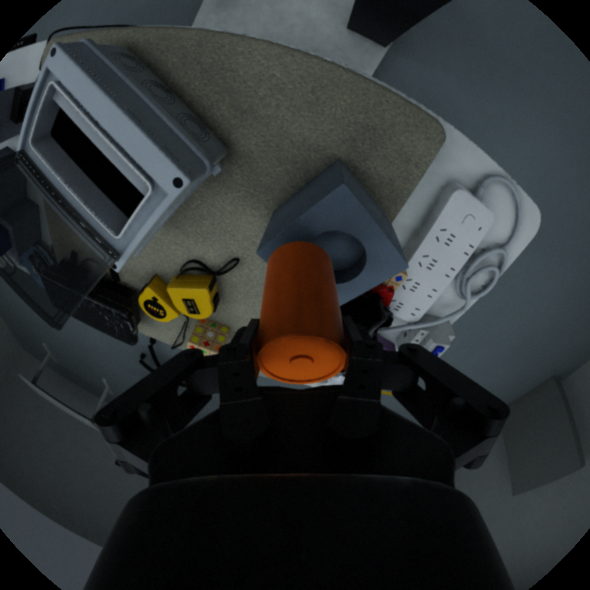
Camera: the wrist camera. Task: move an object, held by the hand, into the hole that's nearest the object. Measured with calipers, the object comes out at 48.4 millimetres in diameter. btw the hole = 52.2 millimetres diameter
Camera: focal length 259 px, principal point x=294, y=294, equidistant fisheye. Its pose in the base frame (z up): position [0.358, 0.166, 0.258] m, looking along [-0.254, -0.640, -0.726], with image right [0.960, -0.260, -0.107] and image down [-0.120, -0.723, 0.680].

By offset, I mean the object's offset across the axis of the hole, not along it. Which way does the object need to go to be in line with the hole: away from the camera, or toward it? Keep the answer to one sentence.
It needs to go away from the camera.
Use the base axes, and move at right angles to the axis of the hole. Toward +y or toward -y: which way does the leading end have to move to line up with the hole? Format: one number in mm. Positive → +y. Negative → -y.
-10.2
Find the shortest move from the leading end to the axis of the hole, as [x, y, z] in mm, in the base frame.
[24.3, -10.2, 0.0]
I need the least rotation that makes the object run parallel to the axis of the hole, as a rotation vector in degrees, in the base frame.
[-1, -6, 0]
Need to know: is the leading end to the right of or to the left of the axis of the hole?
Left
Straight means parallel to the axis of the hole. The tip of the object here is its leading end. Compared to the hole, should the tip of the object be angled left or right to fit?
Right.
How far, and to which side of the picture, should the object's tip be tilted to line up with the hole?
6° to the right
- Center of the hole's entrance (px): x=334, y=259
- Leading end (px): x=299, y=268
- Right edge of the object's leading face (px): x=332, y=269
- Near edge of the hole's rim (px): x=337, y=230
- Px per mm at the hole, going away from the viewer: 1.0
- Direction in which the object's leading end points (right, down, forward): [0.00, -0.68, 0.73]
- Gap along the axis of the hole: 20.4 mm
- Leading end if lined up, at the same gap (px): x=334, y=275
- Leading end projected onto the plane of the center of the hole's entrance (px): x=302, y=253
